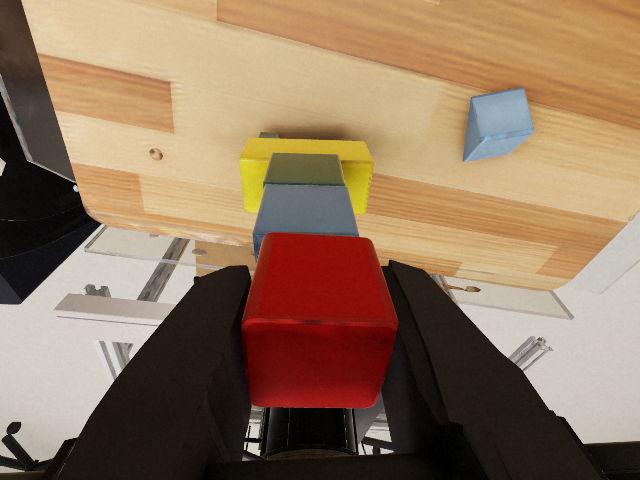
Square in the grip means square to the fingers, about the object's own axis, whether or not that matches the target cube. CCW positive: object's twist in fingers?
-6°
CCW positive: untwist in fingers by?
+6°
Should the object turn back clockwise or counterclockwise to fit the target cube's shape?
counterclockwise
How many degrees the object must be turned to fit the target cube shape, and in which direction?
3° counterclockwise
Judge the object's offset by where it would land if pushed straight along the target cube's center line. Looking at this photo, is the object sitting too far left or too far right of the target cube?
It's sitting too far right.
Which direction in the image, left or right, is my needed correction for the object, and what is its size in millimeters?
Left, 2.8 mm
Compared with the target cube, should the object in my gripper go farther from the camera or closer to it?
It should go farther from the camera.
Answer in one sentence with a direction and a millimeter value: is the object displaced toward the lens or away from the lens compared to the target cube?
It is displaced 0.7 mm toward the lens.
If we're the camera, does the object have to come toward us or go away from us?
away from us
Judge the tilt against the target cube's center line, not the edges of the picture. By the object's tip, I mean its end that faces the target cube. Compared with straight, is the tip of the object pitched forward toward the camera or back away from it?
The tip is pitched back away from the camera.
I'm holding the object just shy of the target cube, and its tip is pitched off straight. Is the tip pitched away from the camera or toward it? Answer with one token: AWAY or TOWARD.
AWAY
